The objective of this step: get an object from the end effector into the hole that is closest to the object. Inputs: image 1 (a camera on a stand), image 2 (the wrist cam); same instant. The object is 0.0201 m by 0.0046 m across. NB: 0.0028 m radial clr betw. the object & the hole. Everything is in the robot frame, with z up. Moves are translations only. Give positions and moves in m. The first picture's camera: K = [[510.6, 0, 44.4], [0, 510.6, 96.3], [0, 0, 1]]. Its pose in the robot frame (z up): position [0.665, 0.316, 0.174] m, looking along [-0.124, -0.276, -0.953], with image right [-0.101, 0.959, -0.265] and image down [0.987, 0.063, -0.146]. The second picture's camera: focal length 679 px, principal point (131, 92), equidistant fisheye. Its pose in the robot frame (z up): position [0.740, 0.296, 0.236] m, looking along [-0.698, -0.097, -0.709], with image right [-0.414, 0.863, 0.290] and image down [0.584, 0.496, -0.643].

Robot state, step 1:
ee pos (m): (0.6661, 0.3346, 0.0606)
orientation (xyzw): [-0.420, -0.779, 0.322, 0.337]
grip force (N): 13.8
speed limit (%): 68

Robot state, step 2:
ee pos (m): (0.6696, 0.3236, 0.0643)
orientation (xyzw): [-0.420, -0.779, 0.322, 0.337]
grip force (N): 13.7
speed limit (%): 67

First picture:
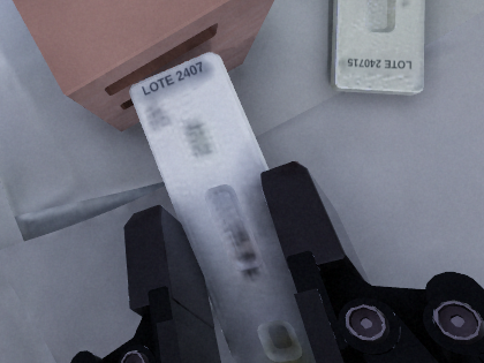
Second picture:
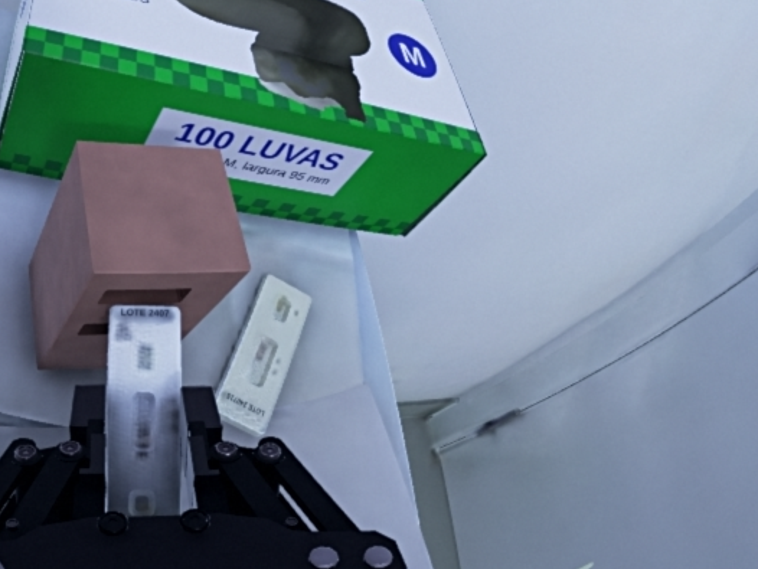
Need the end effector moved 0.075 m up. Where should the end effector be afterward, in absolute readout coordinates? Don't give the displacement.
(0.6696, 0.3236, 0.1393)

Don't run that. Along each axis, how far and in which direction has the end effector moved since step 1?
(0.0035, -0.0110, 0.0037)

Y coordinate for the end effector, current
0.3236 m

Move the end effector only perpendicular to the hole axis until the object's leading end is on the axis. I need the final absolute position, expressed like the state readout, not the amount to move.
(0.6703, 0.3226, 0.0689)
